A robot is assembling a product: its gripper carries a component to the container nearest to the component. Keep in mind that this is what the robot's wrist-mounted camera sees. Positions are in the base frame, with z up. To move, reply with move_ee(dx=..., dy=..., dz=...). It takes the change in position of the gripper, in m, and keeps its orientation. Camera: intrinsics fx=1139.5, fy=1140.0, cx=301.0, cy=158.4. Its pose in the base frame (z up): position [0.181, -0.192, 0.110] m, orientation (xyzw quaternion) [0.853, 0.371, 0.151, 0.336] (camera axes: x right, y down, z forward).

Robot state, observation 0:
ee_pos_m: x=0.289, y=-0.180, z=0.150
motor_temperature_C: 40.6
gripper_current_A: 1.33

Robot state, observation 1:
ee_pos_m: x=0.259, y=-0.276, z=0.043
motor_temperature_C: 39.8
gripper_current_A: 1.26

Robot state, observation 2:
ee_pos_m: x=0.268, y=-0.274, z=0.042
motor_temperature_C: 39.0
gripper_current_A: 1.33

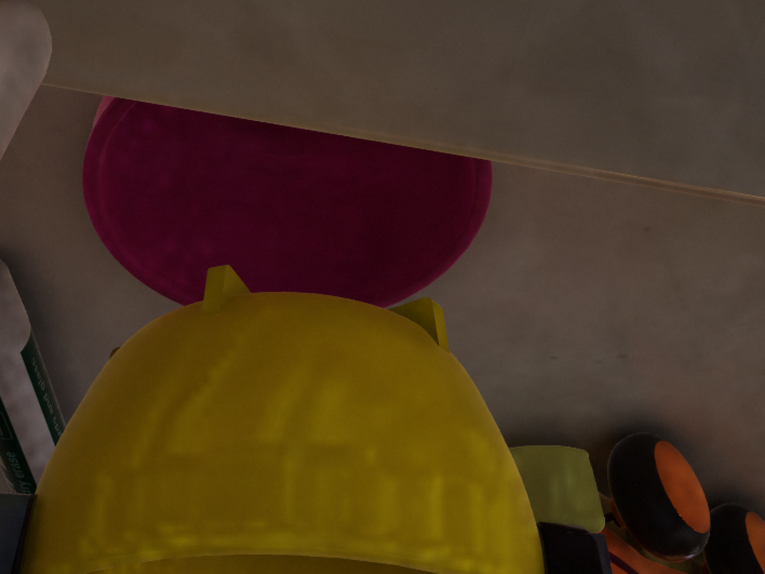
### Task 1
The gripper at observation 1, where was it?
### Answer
x=0.259, y=-0.276, z=0.043

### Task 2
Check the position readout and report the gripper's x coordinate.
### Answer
0.268 m

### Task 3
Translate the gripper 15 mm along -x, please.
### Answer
move_ee(dx=-0.015, dy=0.000, dz=0.000)

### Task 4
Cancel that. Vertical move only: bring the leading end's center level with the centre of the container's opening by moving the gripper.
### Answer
move_ee(dx=0.000, dy=0.000, dz=-0.027)
